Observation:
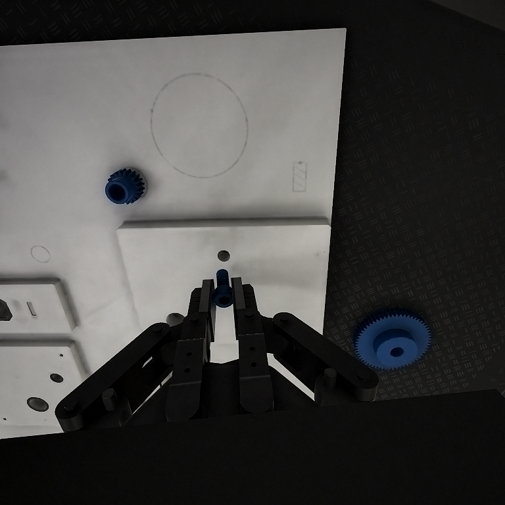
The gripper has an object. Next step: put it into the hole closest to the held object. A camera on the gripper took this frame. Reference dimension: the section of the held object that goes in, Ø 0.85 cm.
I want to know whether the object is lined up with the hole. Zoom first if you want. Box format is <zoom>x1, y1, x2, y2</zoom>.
<zoom>170, 220, 270, 320</zoom>
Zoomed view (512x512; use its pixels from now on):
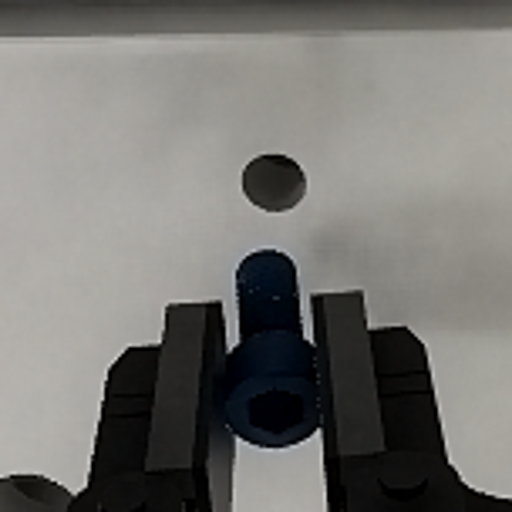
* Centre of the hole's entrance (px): (274, 183)
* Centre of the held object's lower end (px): (265, 271)
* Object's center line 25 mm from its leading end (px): (274, 392)
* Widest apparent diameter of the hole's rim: 64 px
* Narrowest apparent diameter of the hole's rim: 56 px
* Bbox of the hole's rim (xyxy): [242, 154, 305, 211]
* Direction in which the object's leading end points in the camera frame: [-0.12, -0.55, 0.83]
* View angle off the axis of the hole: 28 deg
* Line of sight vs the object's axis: 37 deg
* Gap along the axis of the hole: 10 mm
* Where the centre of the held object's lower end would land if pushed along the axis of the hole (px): (274, 237)
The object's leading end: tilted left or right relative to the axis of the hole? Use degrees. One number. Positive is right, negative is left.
-11
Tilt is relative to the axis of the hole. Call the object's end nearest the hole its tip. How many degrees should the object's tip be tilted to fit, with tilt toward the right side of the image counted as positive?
11°
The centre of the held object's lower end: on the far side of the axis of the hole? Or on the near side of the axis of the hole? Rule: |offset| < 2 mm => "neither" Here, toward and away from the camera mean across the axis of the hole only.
Far side
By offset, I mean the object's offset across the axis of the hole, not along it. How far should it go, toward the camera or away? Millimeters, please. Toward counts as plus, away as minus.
+9 mm
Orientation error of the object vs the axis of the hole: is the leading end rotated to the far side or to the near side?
Near side
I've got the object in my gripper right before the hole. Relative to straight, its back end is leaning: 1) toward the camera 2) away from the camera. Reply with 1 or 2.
2
